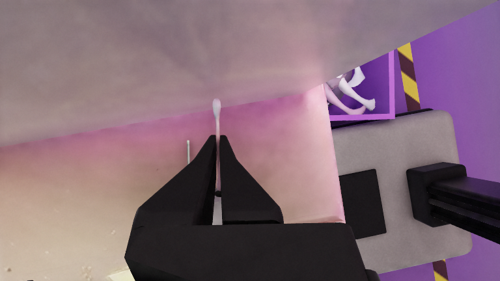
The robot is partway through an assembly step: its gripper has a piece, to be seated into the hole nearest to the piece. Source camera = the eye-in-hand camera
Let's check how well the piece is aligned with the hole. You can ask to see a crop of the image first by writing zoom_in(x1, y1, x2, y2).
zoom_in(160, 150, 260, 250)
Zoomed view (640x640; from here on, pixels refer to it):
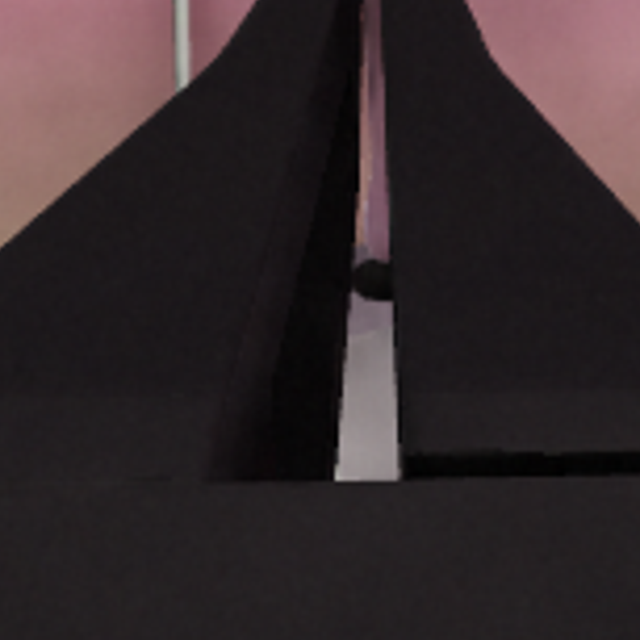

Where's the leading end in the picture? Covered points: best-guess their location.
(385, 255)

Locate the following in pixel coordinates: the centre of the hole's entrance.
(385, 278)

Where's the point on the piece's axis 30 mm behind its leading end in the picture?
(377, 53)

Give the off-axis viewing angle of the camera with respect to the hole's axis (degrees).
52°

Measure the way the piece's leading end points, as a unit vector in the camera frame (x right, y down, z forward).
[-0.04, 0.74, 0.67]

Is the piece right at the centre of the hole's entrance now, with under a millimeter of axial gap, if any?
Yes

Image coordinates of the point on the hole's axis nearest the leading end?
(385, 274)

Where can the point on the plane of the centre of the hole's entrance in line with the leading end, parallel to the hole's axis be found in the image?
(385, 260)

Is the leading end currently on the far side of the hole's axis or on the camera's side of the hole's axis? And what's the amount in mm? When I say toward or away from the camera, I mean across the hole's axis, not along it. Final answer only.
Far side, 3 mm

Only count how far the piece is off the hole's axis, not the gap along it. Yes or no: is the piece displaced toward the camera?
No

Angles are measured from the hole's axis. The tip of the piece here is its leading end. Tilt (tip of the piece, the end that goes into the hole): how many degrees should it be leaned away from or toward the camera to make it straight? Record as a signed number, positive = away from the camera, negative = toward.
-15°

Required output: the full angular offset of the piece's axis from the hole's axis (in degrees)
15°
